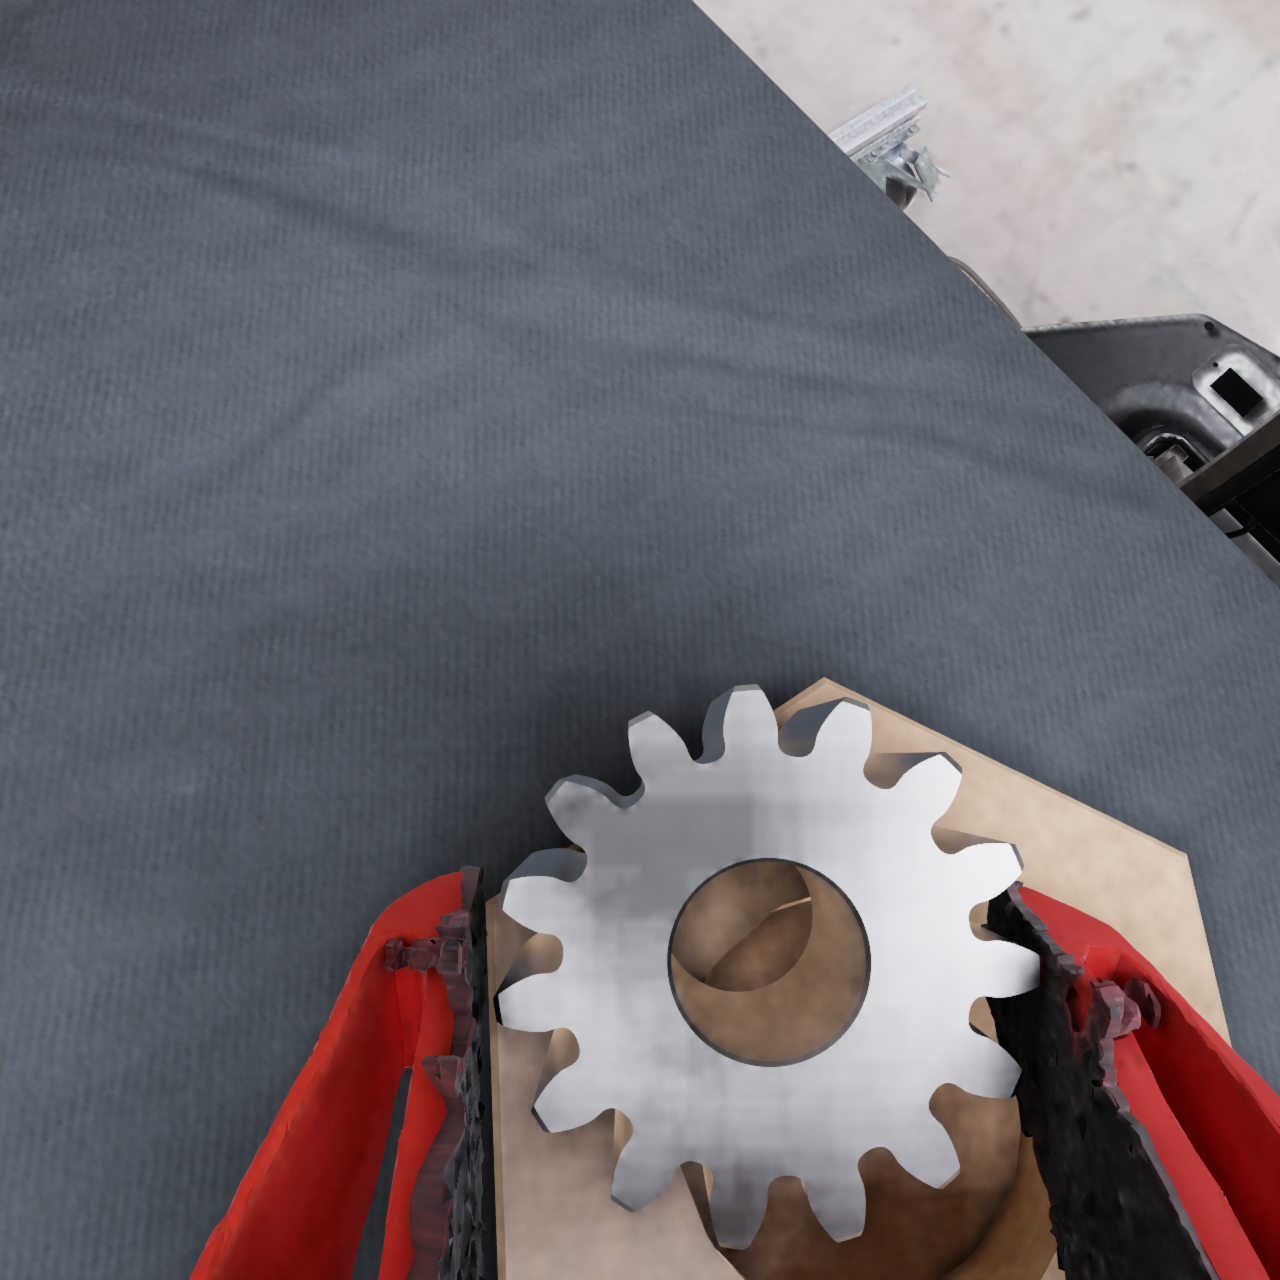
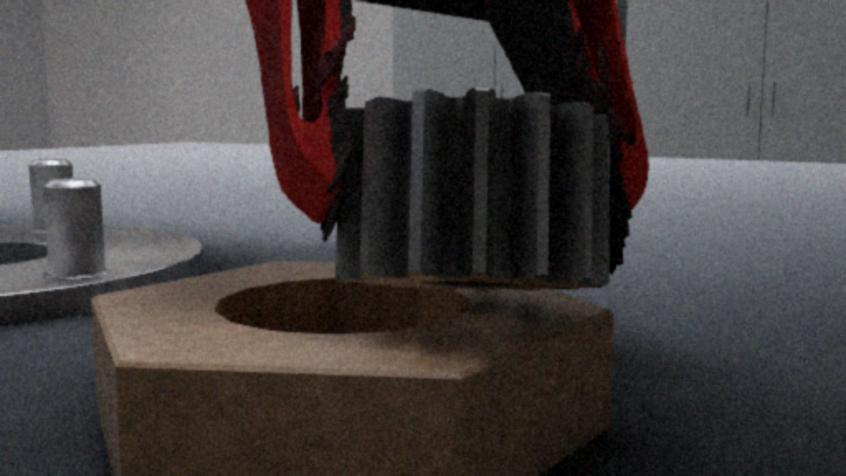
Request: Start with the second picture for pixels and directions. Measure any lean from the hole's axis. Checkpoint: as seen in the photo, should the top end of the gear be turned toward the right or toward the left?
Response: left
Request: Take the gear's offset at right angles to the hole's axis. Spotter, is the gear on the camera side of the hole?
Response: Yes
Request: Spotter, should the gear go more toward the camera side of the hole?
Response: No
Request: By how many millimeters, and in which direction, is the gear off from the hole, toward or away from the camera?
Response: 12 mm toward the camera
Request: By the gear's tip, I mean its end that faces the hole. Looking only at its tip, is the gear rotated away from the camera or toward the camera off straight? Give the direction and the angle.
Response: Toward the camera, 14°
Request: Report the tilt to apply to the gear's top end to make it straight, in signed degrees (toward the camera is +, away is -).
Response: +14°
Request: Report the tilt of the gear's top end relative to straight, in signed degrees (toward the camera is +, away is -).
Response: -14°
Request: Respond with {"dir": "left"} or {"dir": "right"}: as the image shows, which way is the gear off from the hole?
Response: {"dir": "right"}
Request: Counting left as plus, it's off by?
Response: -20 mm
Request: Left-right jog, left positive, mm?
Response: 20 mm
